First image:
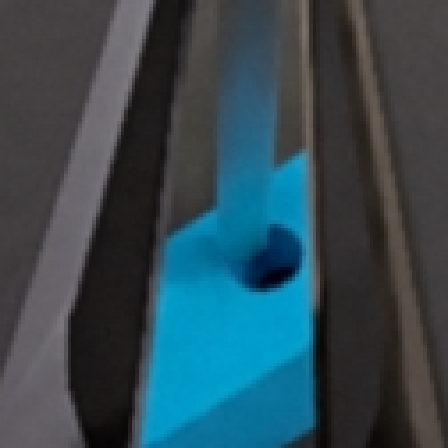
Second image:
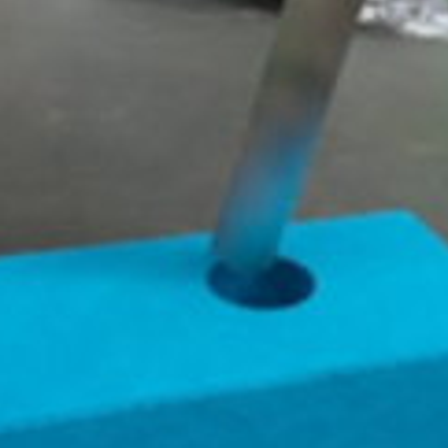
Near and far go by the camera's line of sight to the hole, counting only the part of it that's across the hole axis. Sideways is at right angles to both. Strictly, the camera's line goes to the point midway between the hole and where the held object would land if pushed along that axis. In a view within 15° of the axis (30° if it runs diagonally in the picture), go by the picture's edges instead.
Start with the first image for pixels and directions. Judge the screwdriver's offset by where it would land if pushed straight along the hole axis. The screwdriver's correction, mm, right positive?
1.3 mm
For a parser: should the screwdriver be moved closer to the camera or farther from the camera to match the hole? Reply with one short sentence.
It should be moved closer to the camera.
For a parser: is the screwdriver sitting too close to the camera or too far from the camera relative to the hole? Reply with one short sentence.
It is too far from the camera.
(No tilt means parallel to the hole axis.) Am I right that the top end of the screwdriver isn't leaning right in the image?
No
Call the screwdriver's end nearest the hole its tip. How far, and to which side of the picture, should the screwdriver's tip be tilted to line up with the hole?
12° to the right
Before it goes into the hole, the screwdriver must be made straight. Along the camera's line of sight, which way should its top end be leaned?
Away from the camera
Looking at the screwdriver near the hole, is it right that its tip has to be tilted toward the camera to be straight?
Yes
